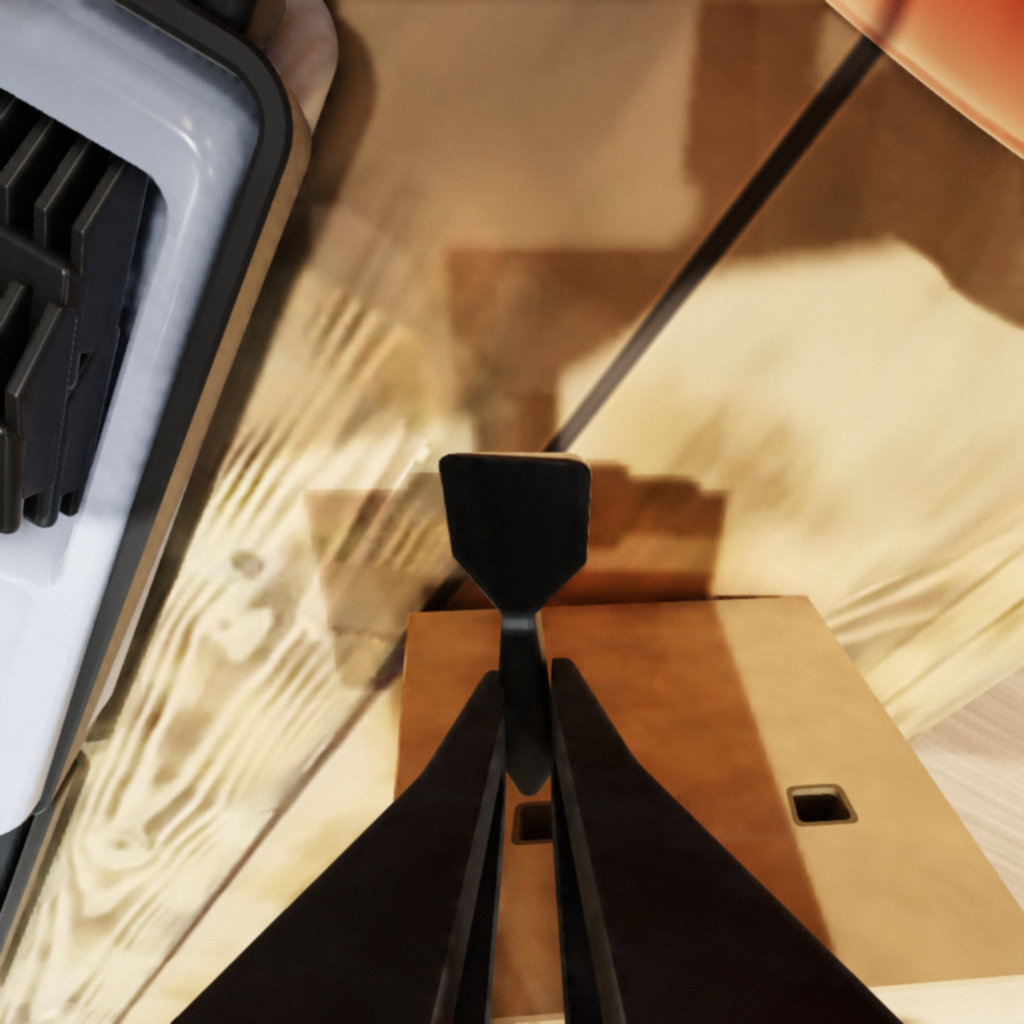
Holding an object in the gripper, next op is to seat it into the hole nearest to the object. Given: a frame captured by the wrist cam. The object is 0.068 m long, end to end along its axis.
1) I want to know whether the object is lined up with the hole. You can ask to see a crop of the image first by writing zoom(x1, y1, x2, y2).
zoom(390, 690, 660, 960)
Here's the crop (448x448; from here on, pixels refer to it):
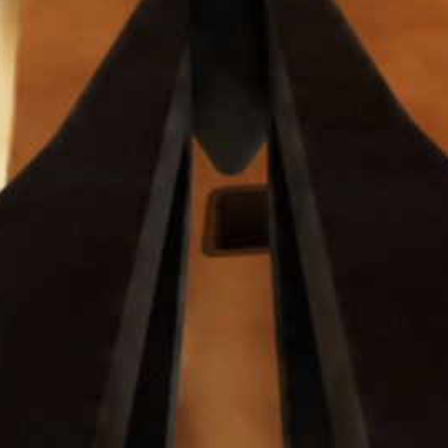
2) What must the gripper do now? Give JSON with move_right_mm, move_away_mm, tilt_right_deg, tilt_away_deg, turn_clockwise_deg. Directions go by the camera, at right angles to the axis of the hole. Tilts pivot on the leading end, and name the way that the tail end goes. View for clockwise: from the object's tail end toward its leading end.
{"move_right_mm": 2.6, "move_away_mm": 4.3, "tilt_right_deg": 3, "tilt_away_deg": 1, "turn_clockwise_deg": 0}
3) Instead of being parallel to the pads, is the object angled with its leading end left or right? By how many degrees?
right, 2.0°
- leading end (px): (234, 161)
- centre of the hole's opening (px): (255, 218)
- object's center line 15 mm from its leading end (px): (230, 67)
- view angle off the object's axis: 35.2°
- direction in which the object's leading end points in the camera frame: [0.05, 0.84, 0.54]
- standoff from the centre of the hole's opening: 16.2 mm
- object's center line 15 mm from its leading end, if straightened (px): (239, 66)
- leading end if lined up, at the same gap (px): (260, 129)
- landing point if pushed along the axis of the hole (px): (231, 251)
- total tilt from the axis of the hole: 3.3°
